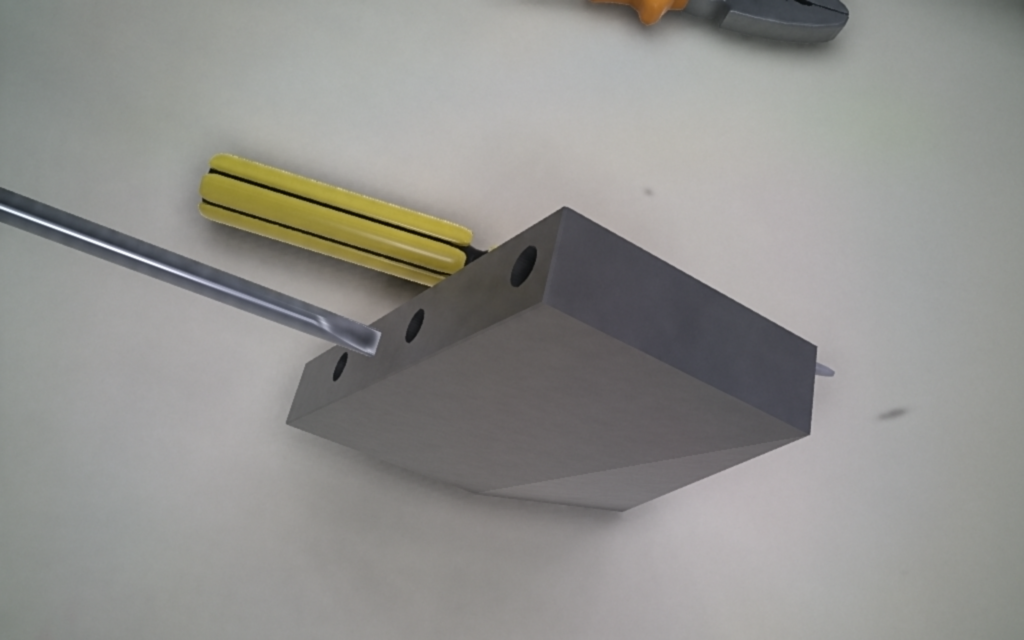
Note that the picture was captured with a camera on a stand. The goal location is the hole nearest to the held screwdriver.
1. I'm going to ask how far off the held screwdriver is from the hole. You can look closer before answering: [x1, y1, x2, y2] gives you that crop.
[240, 140, 530, 430]
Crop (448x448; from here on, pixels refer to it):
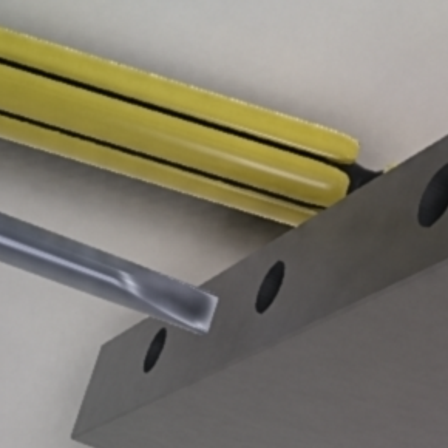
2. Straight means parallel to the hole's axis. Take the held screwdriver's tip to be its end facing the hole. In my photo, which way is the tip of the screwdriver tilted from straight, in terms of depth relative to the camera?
Toward the camera
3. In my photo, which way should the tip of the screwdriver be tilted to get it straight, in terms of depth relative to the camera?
Away from the camera
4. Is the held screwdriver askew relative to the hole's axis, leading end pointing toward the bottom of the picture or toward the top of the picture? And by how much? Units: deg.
up, 3.0°
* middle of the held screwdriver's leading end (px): (211,315)
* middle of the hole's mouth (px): (270,287)
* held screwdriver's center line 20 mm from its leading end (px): (39,251)
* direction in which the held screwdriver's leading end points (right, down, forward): [0.88, 0.35, 0.32]
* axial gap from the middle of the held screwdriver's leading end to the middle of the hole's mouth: 4.9 mm
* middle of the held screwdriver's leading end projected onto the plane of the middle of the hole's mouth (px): (249,331)
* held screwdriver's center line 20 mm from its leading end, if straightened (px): (45,244)
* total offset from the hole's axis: 5.6 mm
